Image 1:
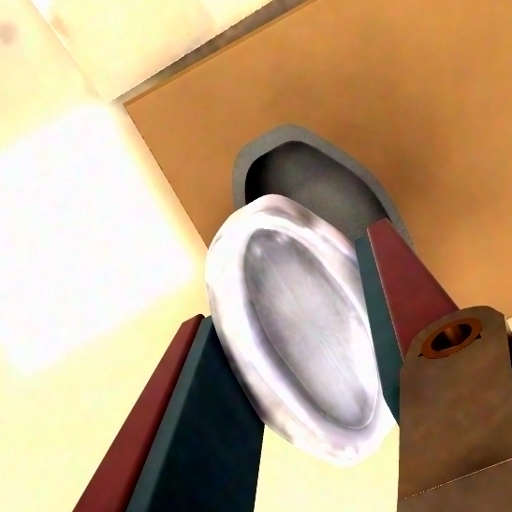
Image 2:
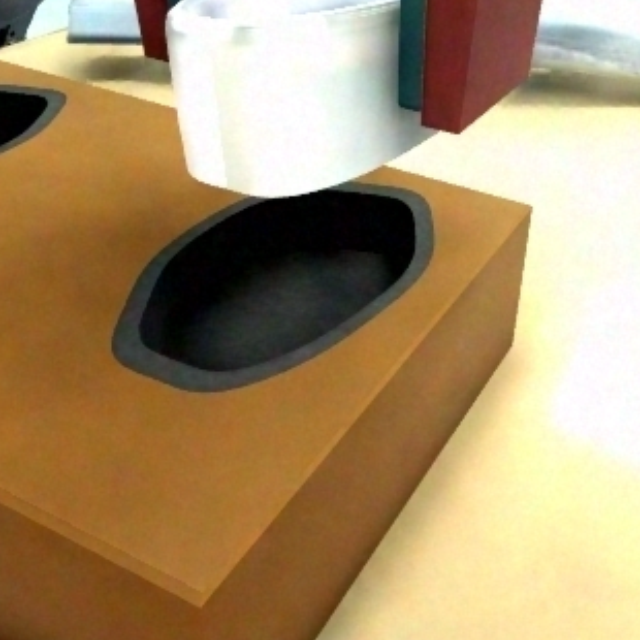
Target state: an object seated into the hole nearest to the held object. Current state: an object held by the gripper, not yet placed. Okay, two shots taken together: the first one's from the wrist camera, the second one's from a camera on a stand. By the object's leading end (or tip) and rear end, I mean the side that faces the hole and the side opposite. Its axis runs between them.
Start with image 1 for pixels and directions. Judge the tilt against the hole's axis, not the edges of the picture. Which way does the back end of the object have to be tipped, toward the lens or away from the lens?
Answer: Away from the lens
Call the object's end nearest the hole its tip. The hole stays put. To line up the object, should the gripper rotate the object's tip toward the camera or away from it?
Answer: Rotate the tip 2° toward the camera.
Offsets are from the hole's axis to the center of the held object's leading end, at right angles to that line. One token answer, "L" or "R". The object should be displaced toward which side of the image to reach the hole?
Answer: R
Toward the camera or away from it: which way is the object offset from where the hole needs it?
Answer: Away
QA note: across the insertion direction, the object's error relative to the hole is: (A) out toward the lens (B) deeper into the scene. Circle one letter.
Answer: B
